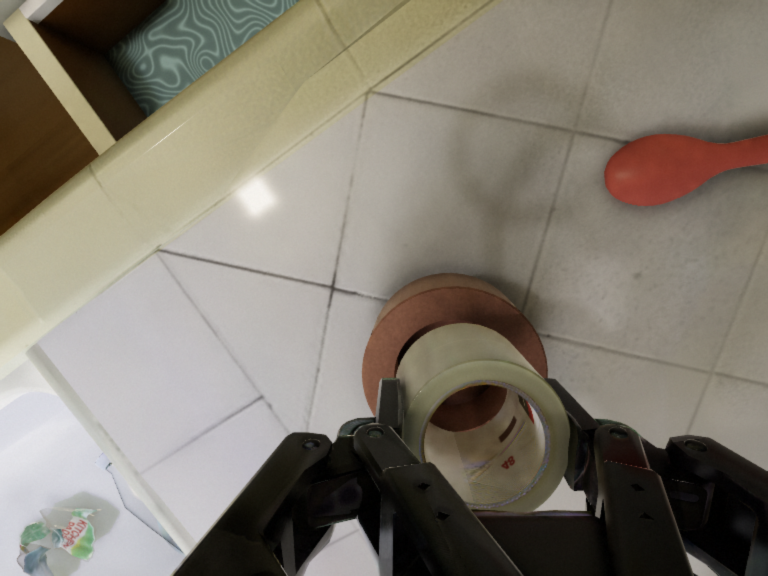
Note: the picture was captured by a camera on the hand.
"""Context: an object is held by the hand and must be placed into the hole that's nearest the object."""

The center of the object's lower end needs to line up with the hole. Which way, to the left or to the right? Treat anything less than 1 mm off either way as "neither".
left

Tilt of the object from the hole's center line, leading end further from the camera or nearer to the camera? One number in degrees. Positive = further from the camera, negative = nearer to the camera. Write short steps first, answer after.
If it were straight, the object would be seen about 24° from end-on
It's seen about 23° from end-on
Its back end leans 24 - 23 = 1° nearer to the camera, so its leading end points further from the camera
=> 1

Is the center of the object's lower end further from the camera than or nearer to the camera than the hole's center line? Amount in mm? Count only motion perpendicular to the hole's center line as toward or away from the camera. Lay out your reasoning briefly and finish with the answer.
Leading end at (460, 387), hole at (453, 377)
Gap along the axis ≈ 24.2 mm
Pushed straight in, it lands at (456, 367)
Its miss has a component of 9.5 px nearer to the camera
Scale that way ≈ 1.96 px/mm
Offset = 9.5 / 1.96 = 4.8 mm
=> nearer, 4.8 mm

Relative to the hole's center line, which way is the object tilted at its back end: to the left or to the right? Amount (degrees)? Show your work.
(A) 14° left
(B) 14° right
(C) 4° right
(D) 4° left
Leading end at (460, 387)
30 mm back along its center line: (473, 419)
If it were straight, that would be at (468, 422)
The difference has a component of 5.6 px to the right
At about 2.83 px/mm, that's 5.6 / 2.83 = 2.0 mm
Its back end leans asin(2.0 / 30) = 4° that way, so its leading end points to the left
=> C
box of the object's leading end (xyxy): [395, 323, 526, 449]
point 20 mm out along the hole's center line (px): (456, 395)
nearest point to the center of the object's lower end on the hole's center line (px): (457, 399)
